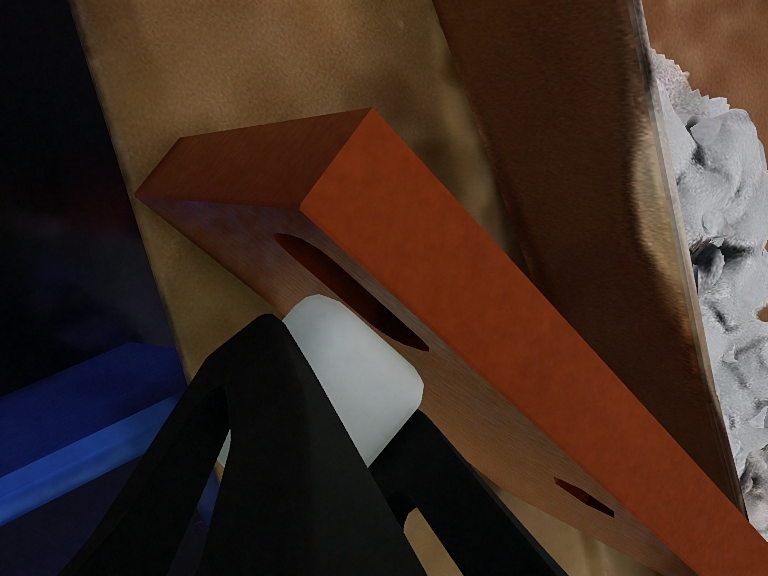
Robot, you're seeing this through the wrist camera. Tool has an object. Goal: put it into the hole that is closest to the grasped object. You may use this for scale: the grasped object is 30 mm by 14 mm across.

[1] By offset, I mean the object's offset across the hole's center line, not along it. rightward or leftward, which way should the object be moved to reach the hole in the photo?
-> leftward
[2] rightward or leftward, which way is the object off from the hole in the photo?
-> rightward
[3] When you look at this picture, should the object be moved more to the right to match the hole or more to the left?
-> left
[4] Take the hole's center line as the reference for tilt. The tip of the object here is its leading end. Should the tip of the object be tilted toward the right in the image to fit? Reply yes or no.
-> no
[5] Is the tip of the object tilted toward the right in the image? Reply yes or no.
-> yes
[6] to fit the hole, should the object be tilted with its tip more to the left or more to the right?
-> left
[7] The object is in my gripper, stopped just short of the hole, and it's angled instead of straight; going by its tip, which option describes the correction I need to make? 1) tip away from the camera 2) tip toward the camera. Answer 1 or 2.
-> 1
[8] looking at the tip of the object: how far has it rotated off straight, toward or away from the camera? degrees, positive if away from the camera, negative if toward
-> -9°
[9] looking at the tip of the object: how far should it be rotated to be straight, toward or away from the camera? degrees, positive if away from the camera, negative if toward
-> +9°
